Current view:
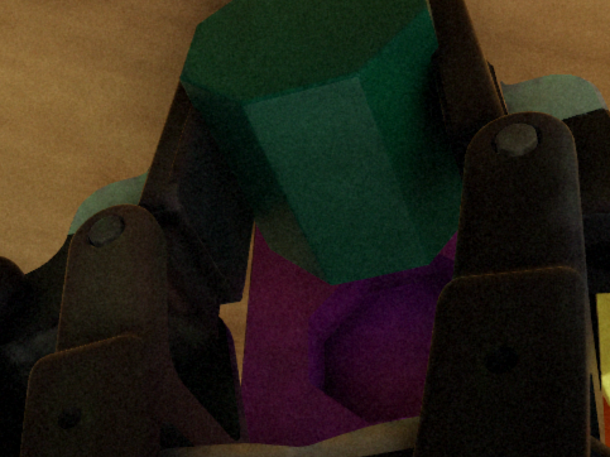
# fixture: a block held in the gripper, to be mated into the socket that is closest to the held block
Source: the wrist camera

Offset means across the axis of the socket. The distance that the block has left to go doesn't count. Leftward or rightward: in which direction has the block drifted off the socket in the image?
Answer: Rightward

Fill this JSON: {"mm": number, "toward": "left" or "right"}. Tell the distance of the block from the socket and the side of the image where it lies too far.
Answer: {"mm": 5, "toward": "right"}
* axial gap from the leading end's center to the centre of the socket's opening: 29 mm

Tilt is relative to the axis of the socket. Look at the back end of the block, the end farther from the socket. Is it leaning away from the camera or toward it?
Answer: Away

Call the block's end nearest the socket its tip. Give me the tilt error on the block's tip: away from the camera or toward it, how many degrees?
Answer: Toward the camera, 3°

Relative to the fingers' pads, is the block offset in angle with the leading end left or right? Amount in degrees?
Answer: 0 degrees
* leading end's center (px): (374, 197)

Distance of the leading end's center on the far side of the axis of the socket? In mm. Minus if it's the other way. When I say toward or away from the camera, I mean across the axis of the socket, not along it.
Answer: 9

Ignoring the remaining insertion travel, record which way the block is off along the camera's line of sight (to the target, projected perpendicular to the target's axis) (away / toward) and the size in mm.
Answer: Away, 9 mm
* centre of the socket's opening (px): (403, 331)
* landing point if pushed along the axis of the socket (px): (412, 289)
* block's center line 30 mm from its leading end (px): (319, 60)
